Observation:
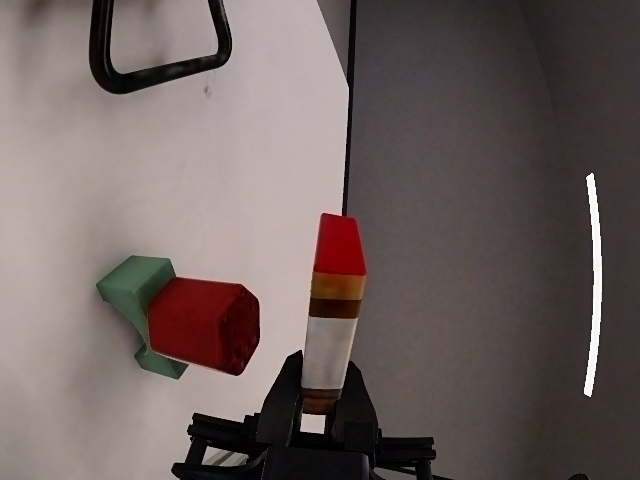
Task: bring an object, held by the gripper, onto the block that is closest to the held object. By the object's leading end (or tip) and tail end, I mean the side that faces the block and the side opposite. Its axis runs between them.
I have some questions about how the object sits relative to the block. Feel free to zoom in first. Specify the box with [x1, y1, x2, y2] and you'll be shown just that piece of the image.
[120, 170, 430, 480]
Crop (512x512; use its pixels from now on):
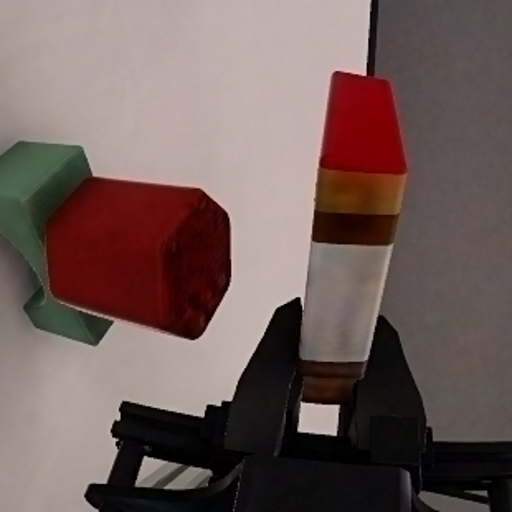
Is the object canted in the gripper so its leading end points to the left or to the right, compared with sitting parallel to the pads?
left
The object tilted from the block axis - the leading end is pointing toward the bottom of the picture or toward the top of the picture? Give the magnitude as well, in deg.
0°
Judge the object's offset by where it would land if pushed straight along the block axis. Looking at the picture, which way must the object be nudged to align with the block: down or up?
Down
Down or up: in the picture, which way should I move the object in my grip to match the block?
down
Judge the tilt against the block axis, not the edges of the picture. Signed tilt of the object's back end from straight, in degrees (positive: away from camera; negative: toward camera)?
+16°
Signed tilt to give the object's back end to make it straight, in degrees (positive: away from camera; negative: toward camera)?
-16°
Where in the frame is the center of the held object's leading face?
(310, 239)
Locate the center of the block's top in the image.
(202, 265)
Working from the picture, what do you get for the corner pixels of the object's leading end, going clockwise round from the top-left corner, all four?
(330, 65), (306, 282), (291, 405), (317, 159)
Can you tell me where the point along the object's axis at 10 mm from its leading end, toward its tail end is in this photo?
(349, 244)
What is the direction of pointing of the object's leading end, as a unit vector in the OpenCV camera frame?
[-0.99, -0.11, 0.00]
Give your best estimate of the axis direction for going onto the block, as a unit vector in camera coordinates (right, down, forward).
[-0.96, -0.03, 0.27]
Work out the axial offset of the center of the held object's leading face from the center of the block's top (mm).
30.0 mm
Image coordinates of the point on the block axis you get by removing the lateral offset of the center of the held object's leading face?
(306, 280)
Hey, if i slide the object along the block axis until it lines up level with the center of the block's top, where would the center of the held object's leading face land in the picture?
(206, 227)
